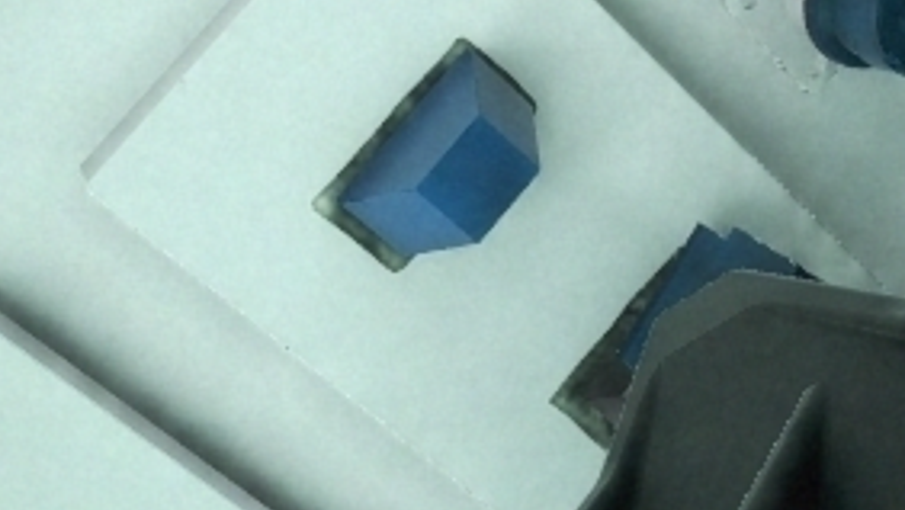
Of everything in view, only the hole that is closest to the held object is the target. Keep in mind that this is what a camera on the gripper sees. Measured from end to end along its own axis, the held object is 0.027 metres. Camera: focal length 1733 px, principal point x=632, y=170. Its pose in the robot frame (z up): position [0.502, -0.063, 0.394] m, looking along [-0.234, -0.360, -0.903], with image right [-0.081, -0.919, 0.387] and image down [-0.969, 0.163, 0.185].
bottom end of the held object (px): x=687, y=305
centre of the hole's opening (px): x=660, y=359
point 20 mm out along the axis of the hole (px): x=737, y=413
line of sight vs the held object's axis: 28 degrees
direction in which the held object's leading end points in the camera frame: [-0.33, -0.22, 0.92]
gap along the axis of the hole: 3.0 mm
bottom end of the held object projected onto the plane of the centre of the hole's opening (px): x=677, y=299
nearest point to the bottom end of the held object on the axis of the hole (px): x=671, y=366
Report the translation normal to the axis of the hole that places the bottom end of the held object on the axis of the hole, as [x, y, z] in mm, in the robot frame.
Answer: [-6.7, 2.6, 0.0]
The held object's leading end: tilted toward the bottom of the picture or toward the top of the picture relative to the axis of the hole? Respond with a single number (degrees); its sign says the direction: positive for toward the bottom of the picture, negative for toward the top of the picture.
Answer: -2
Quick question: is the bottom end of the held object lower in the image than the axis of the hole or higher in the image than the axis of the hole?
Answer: higher
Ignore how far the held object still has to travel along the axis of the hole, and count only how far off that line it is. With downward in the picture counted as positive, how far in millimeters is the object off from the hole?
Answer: -6.9 mm
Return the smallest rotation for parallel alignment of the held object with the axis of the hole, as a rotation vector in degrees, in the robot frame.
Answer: [3, 1, 0]
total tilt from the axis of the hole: 4 degrees
